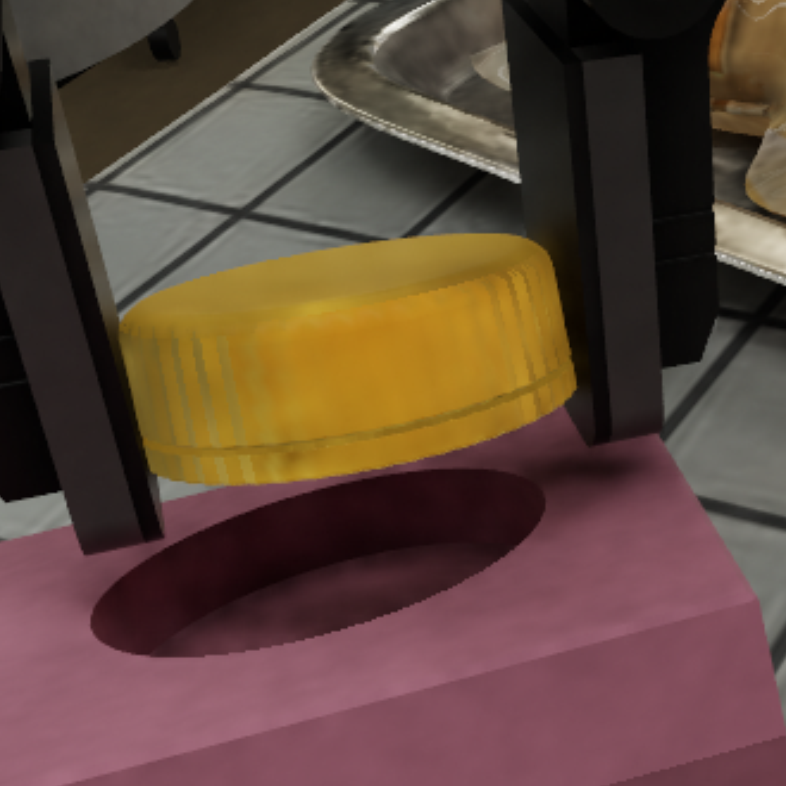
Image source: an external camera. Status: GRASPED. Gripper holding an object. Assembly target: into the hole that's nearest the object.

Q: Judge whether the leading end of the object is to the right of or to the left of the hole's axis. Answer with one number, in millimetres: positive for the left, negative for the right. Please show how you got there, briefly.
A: Leading end at x=366, y=419, hole at x=322, y=552
Gap along the axis ≈ 10.9 mm
Pushed straight in, it lands at x=396, y=526
Its miss has a component of 78.2 px to the right
Scale that way ≈ 10.9 px/mm
Offset = 78.2 / 10.9 = 7.2 mm
Final answer: -7.2
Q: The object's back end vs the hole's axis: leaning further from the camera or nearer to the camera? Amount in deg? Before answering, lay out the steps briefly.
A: If it were straight, the object would be seen about 76° from end-on
It's seen about 78° from end-on
Its back end leans 78 - 76 = 2° further from the camera, so its leading end points nearer to the camera
Final answer: 2° further
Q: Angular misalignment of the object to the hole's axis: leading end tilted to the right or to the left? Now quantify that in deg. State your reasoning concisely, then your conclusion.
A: Leading end at x=366, y=419
10 mm back along its center line: x=343, y=313
If it were straight, that would be at x=336, y=315
The difference has a component of 7.5 px to the right
At about 11.22 px/mm, that's 7.5 / 11.22 = 0.7 mm
Its back end leans asin(0.7 / 10) = 4° that way, so its leading end points to the left
Final answer: 4° left
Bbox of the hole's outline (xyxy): [90, 468, 545, 657]
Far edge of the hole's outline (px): x=309, y=491
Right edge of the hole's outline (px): x=542, y=490
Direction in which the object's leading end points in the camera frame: [0.13, 0.94, 0.30]
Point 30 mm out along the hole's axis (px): x=227, y=239
